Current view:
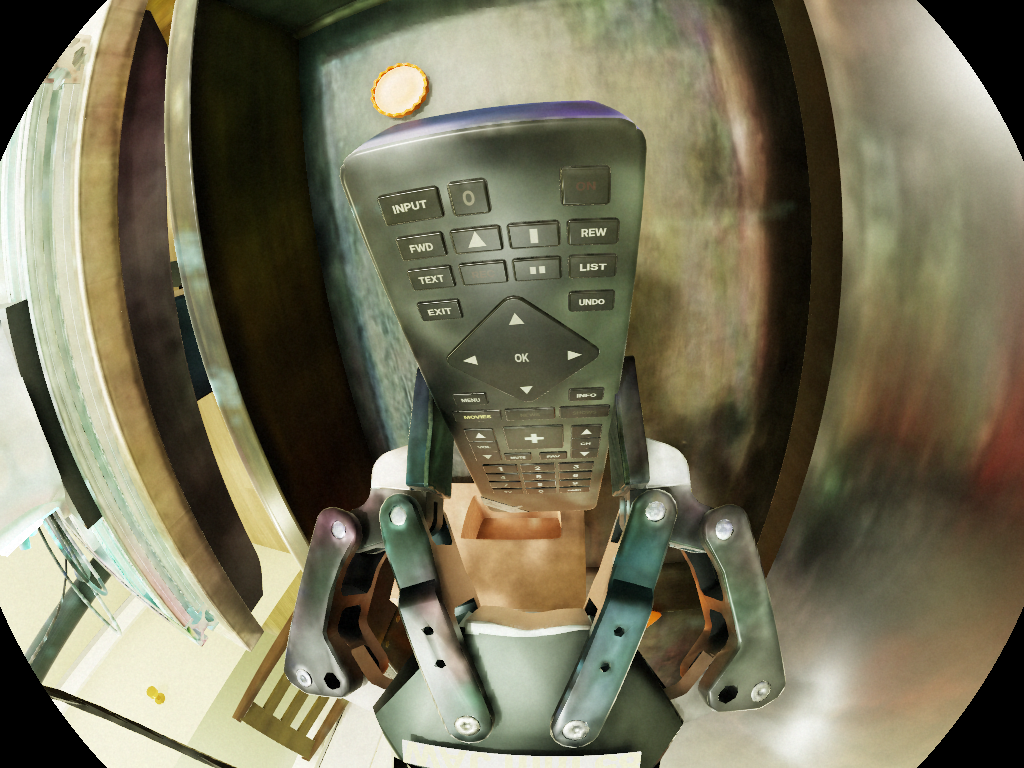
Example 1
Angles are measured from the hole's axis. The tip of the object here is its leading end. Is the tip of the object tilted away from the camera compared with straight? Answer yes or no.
yes
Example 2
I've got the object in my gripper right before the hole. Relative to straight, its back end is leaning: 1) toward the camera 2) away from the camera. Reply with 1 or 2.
1
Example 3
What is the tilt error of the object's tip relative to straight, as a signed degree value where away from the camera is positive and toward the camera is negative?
+13°
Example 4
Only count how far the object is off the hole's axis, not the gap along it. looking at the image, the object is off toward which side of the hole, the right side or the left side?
the right side
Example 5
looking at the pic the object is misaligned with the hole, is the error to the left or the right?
to the right
